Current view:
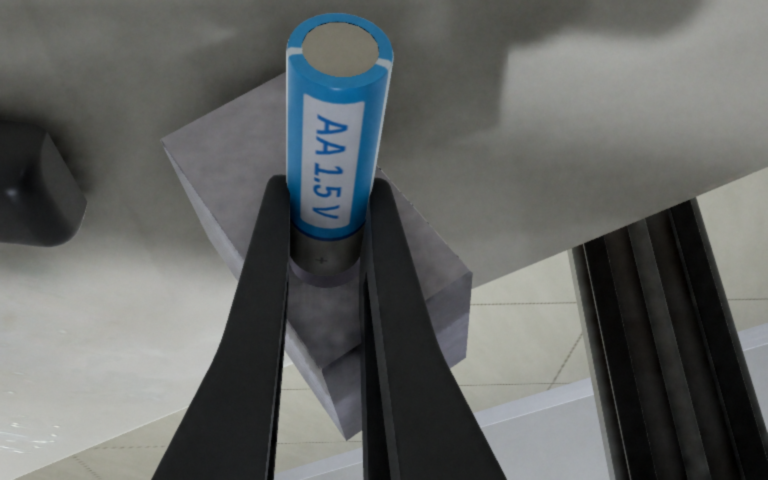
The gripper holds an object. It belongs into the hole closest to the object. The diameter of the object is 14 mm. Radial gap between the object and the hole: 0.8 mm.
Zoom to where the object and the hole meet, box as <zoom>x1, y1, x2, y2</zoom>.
<zoom>130, 10, 440, 320</zoom>
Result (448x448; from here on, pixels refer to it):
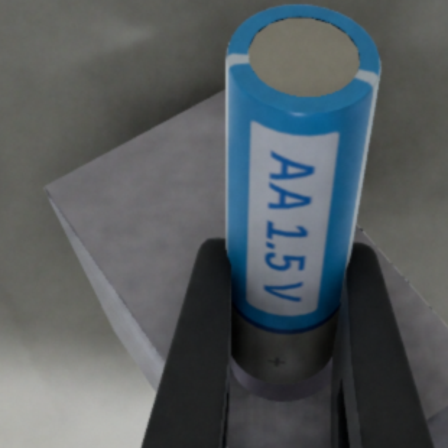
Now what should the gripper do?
Swing the object's back end 10° to the left, pivoting on its leading end. Shift the object 0.6 mm to the right and 1.9 mm away from the viewer. Then push it straight in.
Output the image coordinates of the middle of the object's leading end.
(281, 343)
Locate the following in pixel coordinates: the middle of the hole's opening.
(287, 349)
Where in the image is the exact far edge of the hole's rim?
(275, 302)
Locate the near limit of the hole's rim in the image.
(300, 399)
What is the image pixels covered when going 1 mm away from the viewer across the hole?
6.4
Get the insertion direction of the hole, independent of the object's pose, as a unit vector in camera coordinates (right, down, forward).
[0.06, 0.52, 0.85]
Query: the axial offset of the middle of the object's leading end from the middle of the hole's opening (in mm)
4.9
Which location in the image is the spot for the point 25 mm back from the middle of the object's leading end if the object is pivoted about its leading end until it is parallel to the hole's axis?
(251, 226)
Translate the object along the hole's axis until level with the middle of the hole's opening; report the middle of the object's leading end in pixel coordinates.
(285, 362)
